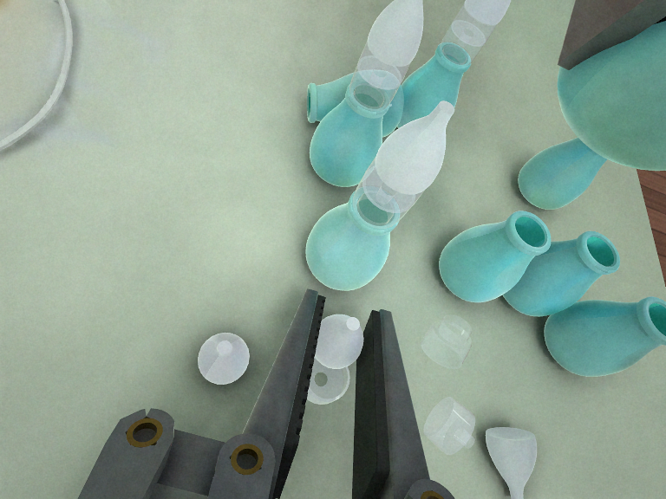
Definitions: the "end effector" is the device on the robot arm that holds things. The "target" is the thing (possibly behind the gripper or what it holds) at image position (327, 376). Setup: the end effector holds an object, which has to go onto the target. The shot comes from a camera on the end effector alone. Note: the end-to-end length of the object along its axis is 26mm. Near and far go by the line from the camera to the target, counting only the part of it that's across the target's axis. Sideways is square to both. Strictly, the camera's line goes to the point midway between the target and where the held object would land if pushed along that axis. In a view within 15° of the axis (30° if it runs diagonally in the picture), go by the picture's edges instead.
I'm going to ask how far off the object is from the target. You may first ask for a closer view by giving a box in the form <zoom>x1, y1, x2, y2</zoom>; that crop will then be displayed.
<zoom>240, 260, 430, 450</zoom>
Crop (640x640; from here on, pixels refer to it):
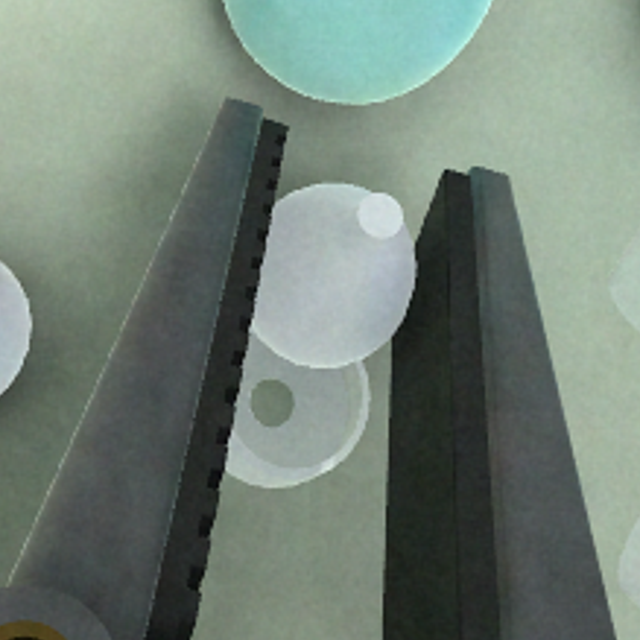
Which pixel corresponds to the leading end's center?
(319,281)
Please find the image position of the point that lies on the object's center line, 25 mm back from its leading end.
(378,218)
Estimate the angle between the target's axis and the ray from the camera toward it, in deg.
16°
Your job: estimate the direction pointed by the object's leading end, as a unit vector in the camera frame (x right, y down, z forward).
[-0.23, 0.47, 0.85]
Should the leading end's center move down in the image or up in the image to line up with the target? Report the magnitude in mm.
Down, 9.2 mm
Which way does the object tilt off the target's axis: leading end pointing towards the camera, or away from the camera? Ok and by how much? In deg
Away, 1°
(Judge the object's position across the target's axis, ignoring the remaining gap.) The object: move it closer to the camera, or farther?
Closer
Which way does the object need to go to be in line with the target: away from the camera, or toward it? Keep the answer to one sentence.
It needs to go toward the camera.
